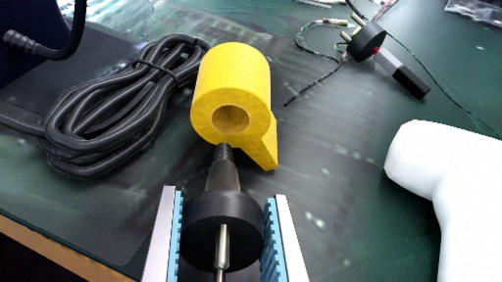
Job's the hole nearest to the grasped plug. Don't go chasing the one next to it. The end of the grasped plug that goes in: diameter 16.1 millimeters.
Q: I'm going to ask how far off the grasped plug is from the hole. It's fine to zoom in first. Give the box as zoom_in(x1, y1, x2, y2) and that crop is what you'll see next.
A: zoom_in(150, 62, 370, 282)
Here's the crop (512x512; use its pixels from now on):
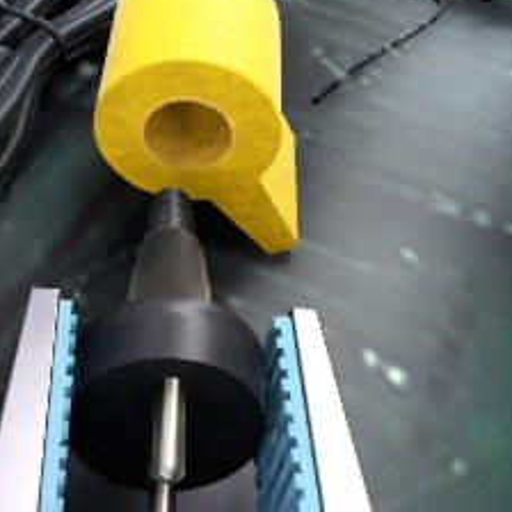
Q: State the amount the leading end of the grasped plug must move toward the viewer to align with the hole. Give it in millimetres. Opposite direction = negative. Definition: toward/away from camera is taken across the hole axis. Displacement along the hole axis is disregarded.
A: +11.9
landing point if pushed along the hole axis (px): (173, 173)
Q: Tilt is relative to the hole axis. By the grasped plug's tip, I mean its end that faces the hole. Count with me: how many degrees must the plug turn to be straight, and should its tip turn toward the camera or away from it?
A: 10.0 degrees, toward the camera.
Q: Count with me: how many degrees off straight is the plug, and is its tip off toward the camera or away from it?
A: 10.0 degrees, away from the camera.
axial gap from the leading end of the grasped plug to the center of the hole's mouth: 6.9 mm
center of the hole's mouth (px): (187, 134)
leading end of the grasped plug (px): (171, 195)
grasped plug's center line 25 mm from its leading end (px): (169, 268)
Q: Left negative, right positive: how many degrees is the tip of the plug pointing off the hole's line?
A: -2.7°
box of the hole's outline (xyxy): [143, 100, 231, 166]
